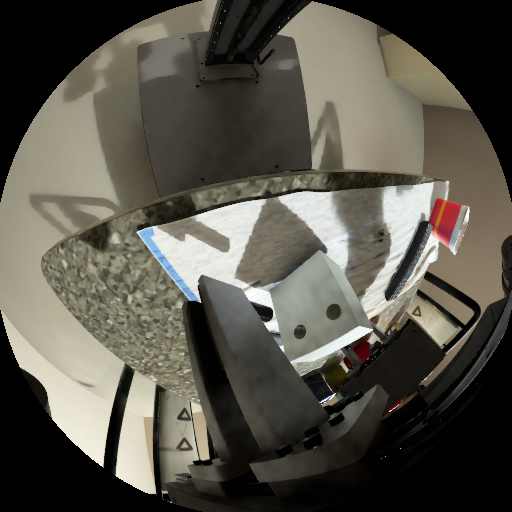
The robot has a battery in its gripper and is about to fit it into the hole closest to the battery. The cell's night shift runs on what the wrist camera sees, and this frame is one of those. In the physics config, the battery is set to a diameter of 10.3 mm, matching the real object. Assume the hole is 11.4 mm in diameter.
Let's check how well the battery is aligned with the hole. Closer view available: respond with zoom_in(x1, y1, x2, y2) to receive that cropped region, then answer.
zoom_in(250, 280, 350, 380)
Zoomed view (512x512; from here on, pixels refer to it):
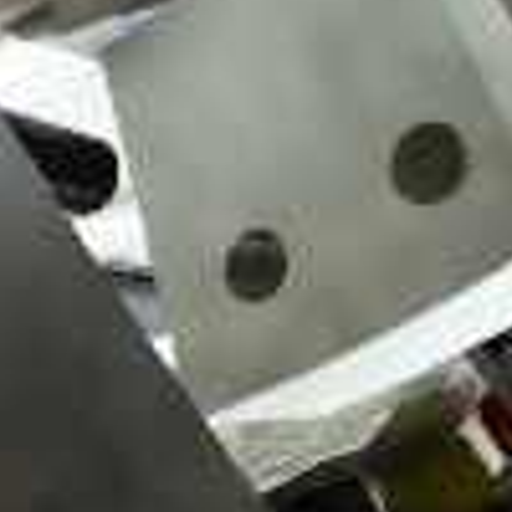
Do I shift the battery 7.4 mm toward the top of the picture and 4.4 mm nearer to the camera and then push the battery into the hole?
No. That move goes the wrong way. Move the battery 7.4 mm toward the bottom of the picture and 4.4 mm nearer to the camera. Then push it straight in.
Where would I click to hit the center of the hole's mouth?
[255, 266]
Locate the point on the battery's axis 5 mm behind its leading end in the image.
[66, 170]
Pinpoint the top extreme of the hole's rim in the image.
[263, 228]
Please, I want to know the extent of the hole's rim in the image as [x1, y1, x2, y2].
[224, 228, 287, 304]
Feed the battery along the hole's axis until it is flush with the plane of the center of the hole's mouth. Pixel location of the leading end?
[242, 213]
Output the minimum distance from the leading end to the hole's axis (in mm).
8.7
